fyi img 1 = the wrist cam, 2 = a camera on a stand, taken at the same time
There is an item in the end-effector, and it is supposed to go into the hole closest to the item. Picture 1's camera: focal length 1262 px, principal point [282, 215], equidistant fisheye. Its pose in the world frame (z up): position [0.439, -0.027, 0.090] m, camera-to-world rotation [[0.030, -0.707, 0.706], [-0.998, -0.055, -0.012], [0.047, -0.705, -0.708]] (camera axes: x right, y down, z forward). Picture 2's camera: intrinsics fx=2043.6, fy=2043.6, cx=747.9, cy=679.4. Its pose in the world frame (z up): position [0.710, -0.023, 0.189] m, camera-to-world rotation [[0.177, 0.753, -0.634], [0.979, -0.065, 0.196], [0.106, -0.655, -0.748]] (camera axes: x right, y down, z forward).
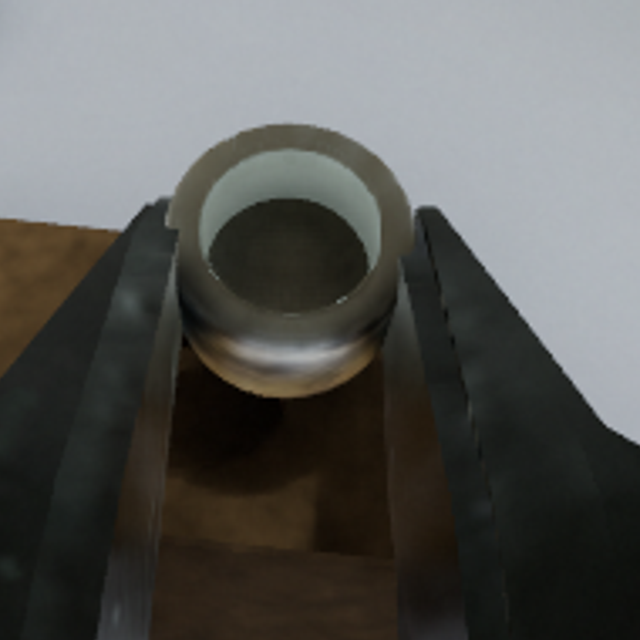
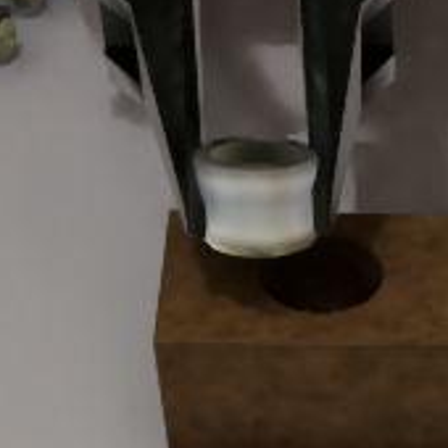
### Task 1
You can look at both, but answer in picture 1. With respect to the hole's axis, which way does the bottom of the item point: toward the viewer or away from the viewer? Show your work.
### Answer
If it were straight, the item would be seen about 41° from end-on
It's seen about 22° from end-on
Its top leans 41 - 22 = 19° toward the viewer, so its bottom points away from the viewer
Answer: Away
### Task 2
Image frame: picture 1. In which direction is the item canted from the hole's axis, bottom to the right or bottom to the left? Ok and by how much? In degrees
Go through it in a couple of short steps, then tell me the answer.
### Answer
Bottom at [285, 303]
10 mm back along its center line: [290, 240]
If it were straight, that would be at [293, 196]
The difference has a component of 3.5 px to the left
At about 16.44 px/mm, that's 3.5 / 16.44 = 0.2 mm
Its top leans asin(0.2 / 10) = 1° that way, so its bottom points to the right
Answer: Right, 1°
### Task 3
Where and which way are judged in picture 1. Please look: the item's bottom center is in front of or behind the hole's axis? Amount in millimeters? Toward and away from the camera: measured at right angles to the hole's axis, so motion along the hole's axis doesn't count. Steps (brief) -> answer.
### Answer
Picture 1: bottom at [285, 303], hole at [178, 374]
Picture 2: bottom at [261, 243], hole at [321, 273]
Let g be the gap along the axis, d the offset away from picture 1's camera, and s the offset to the right in picture 1
s ≈ 7.2 mm
In picture 1 it looks 4.6 mm out along the axis: 0.61 g + 0.79 d - 0.05 s = 4.6
In picture 2 it looks 3.8 mm out along the axis: 0.79 g - 0.61 d - 0.03 s = 3.8
Solving: g = 6.2 mm, d = 1.5 mm
Answer: Behind, 1.5 mm
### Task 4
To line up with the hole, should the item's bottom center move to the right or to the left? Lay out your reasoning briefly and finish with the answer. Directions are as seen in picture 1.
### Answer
Bottom at [285, 303], hole at [178, 374]
Gap along the axis ≈ 6.2 mm
Pushed straight in, it lands at [281, 360]
Its miss has a component of 102.6 px to the right
Scale that way ≈ 14.18 px/mm
Offset = 102.6 / 14.18 = 7.2 mm
Answer: Left
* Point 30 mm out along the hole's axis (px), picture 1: [171, 27]
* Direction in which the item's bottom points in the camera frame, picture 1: [-0.03, 0.44, 0.90]
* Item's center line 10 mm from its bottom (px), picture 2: [256, 165]
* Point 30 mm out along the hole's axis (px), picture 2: [308, 70]
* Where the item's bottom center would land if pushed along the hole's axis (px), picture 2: [265, 283]
